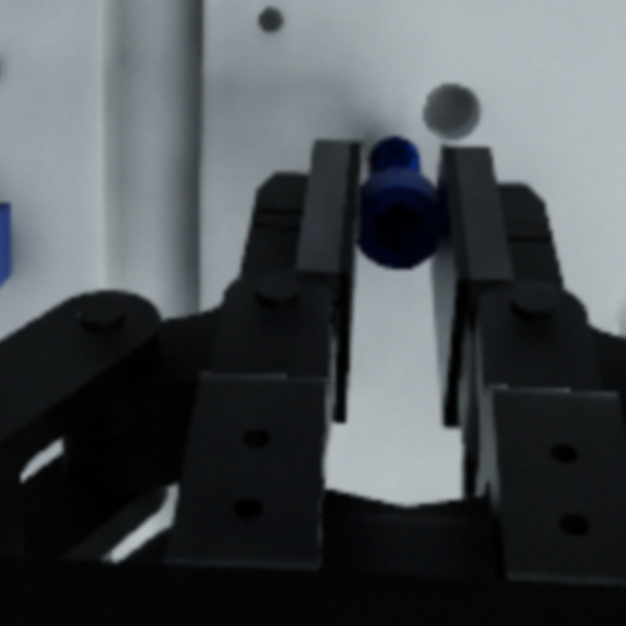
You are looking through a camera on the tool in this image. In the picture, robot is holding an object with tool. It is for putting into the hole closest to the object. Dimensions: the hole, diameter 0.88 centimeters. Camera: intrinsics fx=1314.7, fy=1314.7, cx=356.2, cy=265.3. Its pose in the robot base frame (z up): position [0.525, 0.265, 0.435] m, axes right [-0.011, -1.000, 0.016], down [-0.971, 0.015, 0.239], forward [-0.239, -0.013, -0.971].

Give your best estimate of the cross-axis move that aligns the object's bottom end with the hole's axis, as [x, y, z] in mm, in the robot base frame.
[7.1, -9.3, 0.0]
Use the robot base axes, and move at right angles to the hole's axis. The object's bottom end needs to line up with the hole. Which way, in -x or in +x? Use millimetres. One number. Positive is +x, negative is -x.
7.1
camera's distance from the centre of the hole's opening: 21.0 cm
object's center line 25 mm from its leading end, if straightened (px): (402, 189)
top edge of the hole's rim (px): (452, 83)
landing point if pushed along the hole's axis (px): (393, 157)
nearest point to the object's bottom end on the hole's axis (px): (453, 114)
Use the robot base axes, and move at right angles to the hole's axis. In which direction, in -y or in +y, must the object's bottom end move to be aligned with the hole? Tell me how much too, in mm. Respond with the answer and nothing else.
-y, 9.3 mm
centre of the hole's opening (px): (451, 111)
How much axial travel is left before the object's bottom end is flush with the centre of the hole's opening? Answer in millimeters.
Can't tell exactly from nearly end-on: about 0 to 8 mm. A look from the side would help.
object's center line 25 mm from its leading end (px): (398, 220)
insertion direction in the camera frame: [-0.02, -0.24, 0.97]
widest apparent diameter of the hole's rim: 57 px
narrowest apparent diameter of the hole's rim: 55 px
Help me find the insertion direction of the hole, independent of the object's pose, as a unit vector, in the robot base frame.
[0.00, 0.00, -1.00]
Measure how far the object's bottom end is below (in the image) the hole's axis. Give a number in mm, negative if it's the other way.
7.2
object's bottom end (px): (394, 160)
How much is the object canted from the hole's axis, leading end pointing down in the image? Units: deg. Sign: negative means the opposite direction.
-10
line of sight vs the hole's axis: 9°
